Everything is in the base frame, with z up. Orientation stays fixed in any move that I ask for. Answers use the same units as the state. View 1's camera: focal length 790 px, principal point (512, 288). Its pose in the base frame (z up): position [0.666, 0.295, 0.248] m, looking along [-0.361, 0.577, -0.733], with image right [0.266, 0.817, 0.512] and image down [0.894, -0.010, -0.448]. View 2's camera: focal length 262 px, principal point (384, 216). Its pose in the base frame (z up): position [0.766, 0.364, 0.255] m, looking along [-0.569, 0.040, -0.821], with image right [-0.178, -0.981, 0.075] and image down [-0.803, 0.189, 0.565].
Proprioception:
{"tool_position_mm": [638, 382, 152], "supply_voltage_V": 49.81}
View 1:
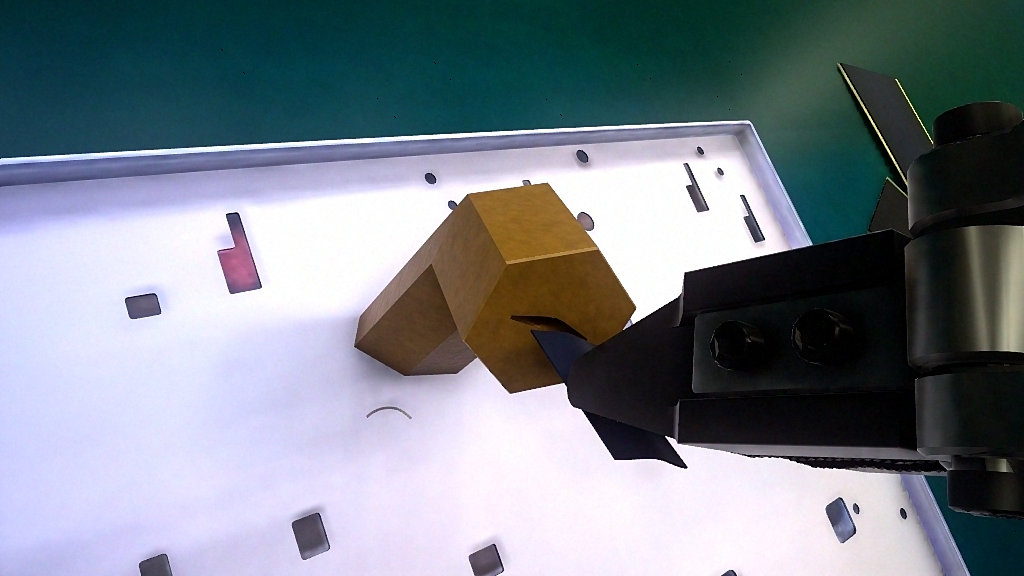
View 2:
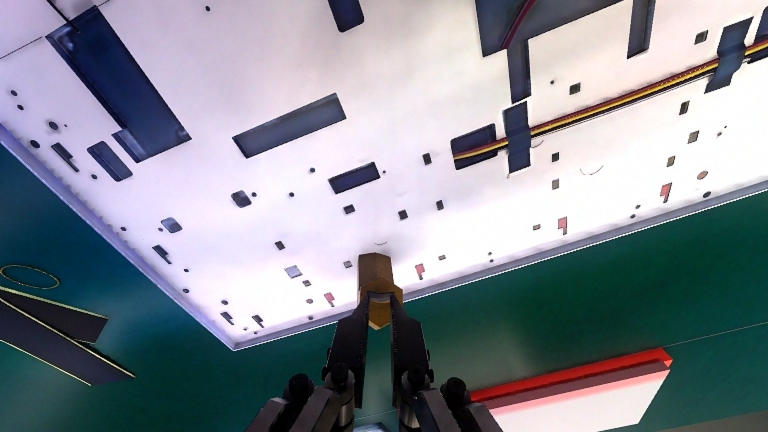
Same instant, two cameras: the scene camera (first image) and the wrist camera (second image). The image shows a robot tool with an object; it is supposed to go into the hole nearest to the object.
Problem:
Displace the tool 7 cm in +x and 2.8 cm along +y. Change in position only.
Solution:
[70, 28, 0]

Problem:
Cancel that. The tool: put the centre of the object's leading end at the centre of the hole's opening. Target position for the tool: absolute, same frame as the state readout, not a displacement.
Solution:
[635, 381, 150]
